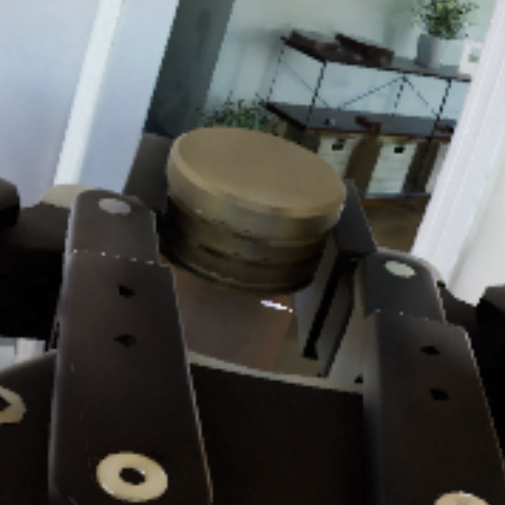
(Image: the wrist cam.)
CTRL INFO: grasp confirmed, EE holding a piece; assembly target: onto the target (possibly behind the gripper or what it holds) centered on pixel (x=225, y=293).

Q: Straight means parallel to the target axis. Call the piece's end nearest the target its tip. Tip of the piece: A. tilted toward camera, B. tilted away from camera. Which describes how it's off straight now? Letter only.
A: B
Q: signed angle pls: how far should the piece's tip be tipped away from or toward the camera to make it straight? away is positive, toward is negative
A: -6°
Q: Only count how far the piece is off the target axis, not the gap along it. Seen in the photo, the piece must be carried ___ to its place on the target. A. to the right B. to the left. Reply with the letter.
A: A
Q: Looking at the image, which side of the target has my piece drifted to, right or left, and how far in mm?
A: Left, 0.8 mm
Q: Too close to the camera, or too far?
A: Too far.
